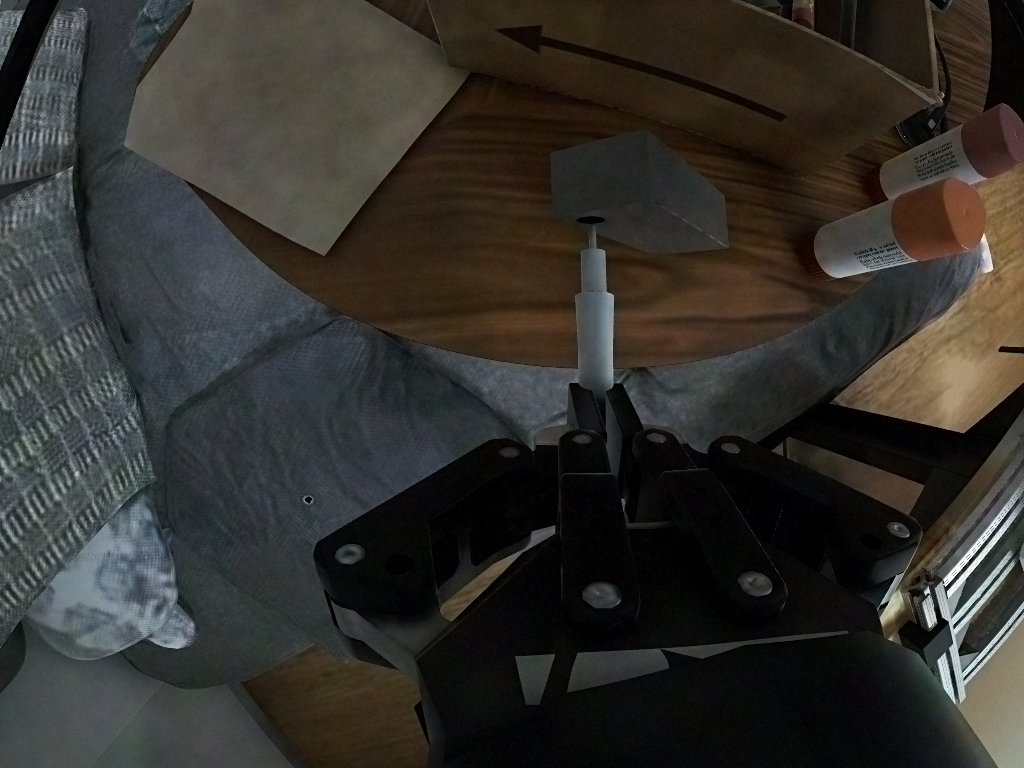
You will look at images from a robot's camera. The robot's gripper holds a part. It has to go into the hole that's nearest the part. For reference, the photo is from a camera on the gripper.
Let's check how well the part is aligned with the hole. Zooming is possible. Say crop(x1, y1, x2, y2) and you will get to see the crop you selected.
crop(540, 210, 650, 320)
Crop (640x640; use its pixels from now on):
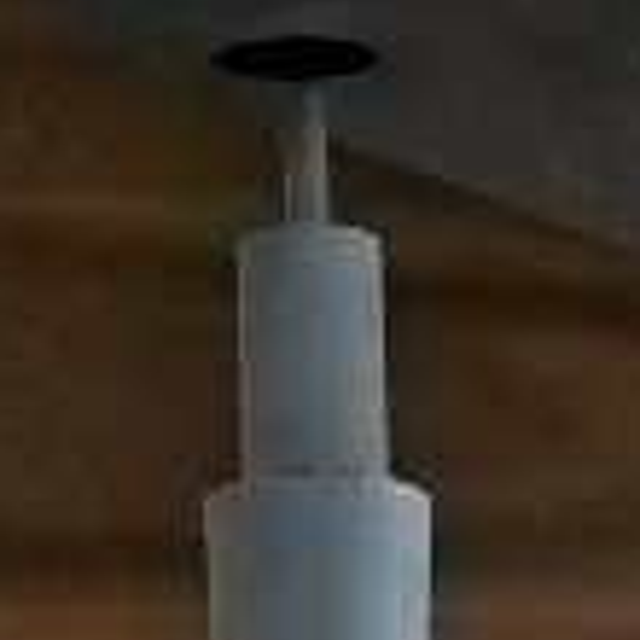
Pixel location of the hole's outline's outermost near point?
[293, 36]
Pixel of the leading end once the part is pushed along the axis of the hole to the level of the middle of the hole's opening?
[301, 66]
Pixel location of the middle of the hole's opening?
[294, 58]
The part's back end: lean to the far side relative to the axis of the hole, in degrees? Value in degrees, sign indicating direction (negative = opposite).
-6
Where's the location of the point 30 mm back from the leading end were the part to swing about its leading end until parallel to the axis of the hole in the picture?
[317, 588]
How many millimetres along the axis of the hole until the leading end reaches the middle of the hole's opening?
1.0 mm
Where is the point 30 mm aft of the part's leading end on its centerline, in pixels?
[317, 580]
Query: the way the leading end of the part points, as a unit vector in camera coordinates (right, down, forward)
[0.00, -1.00, 0.05]
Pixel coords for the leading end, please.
[302, 83]
